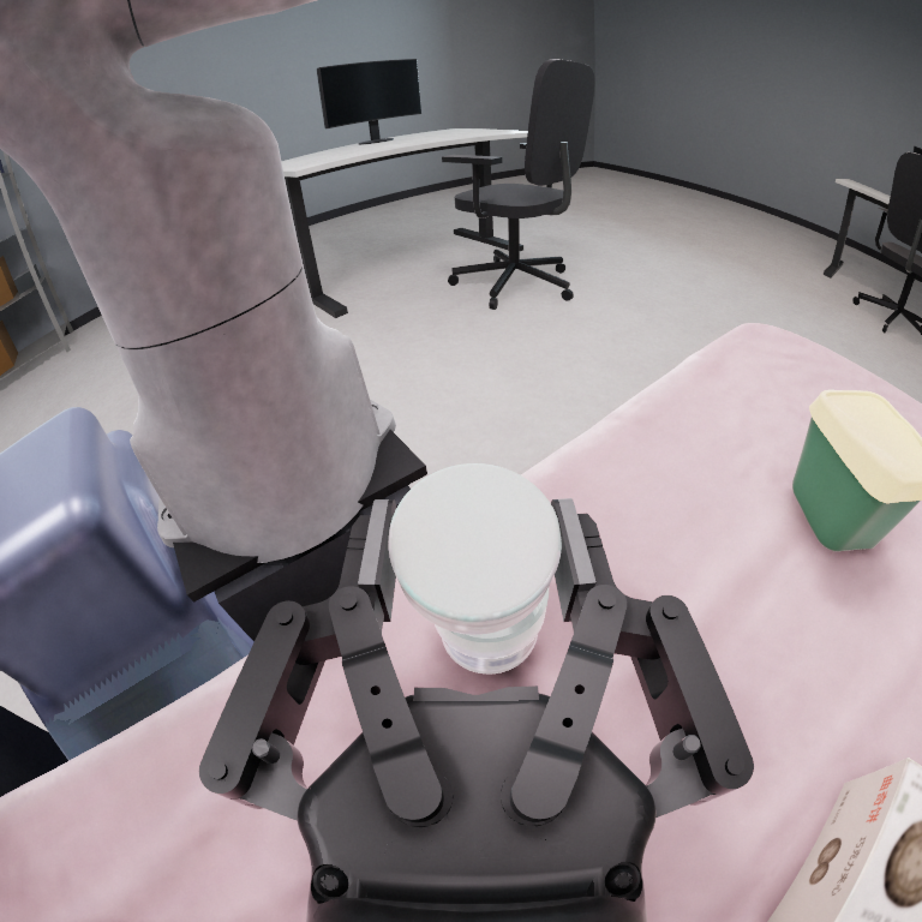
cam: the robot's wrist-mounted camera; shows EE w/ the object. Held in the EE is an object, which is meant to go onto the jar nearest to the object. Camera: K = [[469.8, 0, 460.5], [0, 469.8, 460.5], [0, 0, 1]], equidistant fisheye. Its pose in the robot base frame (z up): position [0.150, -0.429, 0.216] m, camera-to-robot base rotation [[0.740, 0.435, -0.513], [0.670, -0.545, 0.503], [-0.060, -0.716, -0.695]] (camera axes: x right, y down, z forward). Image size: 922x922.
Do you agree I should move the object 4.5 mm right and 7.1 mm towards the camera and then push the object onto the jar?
Not yet. That move goes the wrong way. Tilt the object's upper end 12° away from the camera, pivoting on its lower end. Shift the object 4.5 mm right and 7.1 mm away from the camera. Then push it straight on.
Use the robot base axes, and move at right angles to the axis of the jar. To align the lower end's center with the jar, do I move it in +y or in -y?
+y
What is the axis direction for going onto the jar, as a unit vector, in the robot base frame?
[0.00, 0.00, -1.00]
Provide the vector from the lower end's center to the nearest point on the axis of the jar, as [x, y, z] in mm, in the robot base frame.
[-1.5, 8.3, 0.0]
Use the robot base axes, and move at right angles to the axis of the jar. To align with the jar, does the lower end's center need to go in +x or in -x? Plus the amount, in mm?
-x, 1.5 mm
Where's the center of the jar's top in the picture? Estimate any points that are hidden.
(488,587)
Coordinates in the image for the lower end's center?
(474,558)
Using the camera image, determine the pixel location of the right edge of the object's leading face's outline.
(552,554)
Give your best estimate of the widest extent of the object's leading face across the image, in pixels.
156 px
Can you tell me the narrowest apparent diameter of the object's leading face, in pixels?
143 px
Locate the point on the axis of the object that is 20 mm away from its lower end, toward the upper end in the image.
(475,534)
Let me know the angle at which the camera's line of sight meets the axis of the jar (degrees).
30°
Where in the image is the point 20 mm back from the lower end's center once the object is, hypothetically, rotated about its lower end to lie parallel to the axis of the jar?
(472,523)
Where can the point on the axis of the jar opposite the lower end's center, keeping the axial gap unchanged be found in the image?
(486,541)
